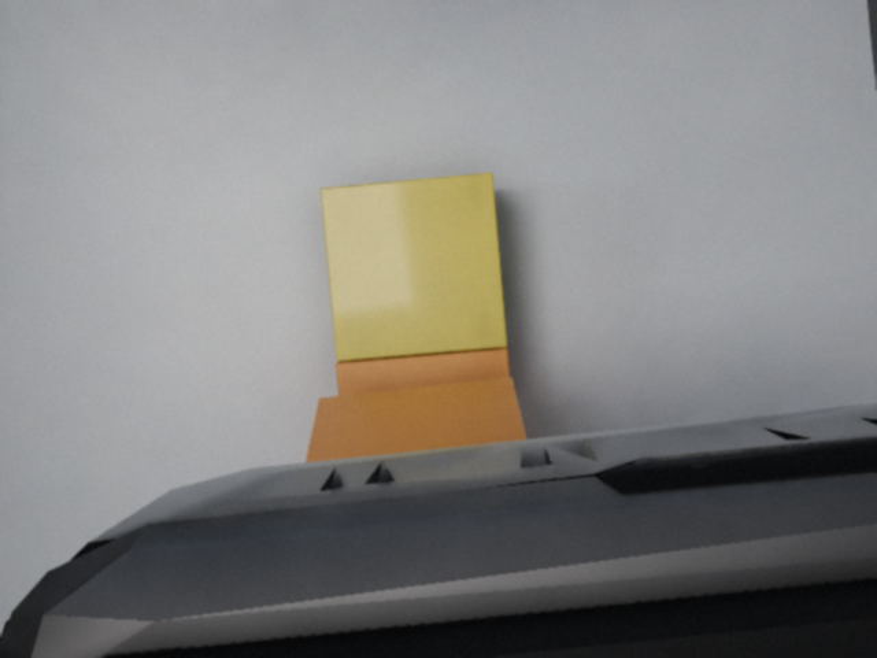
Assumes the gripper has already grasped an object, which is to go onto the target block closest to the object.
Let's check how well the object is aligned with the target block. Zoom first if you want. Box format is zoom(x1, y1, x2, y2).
zoom(230, 280, 590, 640)
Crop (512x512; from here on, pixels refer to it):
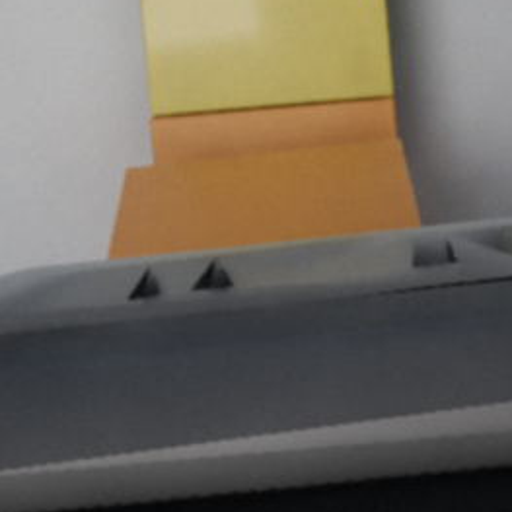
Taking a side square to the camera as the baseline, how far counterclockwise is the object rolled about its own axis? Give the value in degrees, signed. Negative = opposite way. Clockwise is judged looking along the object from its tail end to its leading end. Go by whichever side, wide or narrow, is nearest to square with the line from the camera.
5
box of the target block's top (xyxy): [147, 96, 416, 362]
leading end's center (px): x=278, y=275
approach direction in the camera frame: [0.04, -0.06, 1.00]
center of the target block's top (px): x=282, y=230
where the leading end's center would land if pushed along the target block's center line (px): x=284, y=249
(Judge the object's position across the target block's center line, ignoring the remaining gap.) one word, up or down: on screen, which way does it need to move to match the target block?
up
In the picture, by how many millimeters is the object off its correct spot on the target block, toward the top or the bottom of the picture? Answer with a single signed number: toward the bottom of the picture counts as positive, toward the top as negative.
+3.1 mm
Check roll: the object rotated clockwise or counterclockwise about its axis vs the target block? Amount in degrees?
counterclockwise, 1 degree
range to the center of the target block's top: 24.2 cm
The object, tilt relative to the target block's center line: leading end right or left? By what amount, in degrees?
left, 3 degrees
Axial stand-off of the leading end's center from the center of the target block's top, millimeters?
Unclear from nearly end-on: probably 10 to 35 mm. A look from the side would settle it.
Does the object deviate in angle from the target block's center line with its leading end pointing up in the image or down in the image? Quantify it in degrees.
up, 16 degrees
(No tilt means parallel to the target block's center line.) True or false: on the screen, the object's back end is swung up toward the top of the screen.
False
